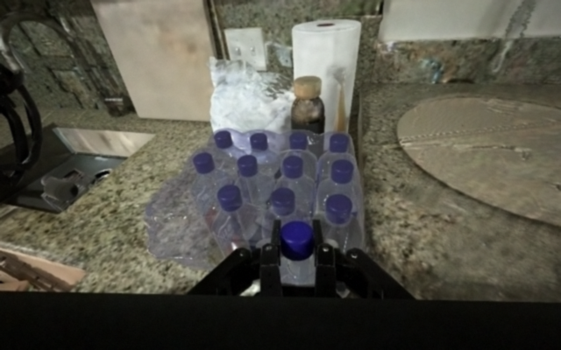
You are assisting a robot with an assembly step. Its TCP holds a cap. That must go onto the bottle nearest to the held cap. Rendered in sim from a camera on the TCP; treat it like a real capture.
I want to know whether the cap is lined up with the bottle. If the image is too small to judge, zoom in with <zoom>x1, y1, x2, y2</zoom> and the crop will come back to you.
<zoom>260, 200, 360, 300</zoom>
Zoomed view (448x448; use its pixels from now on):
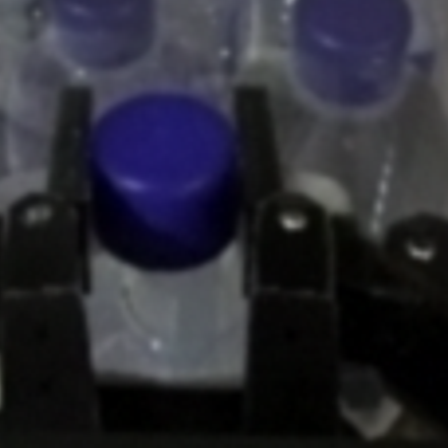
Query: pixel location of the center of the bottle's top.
(181, 245)
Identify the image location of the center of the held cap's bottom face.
(165, 215)
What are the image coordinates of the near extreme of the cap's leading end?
(168, 274)
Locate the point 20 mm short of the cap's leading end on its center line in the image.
(160, 134)
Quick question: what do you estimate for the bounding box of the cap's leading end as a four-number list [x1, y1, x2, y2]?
[91, 163, 241, 274]
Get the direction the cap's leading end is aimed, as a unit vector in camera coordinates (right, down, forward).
[0.08, 0.90, 0.44]
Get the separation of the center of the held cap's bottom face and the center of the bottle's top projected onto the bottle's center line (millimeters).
8.1 mm
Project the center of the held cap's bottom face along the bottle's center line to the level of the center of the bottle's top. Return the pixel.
(167, 237)
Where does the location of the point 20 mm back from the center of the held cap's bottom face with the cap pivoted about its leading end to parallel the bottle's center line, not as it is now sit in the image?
(162, 155)
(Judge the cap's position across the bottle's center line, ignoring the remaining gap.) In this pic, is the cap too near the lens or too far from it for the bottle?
Too far
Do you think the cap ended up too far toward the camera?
No
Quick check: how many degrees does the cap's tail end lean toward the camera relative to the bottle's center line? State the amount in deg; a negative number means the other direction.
-15
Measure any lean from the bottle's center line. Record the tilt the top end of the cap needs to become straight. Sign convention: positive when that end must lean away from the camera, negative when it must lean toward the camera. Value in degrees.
-15°
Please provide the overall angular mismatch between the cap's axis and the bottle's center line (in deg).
15°
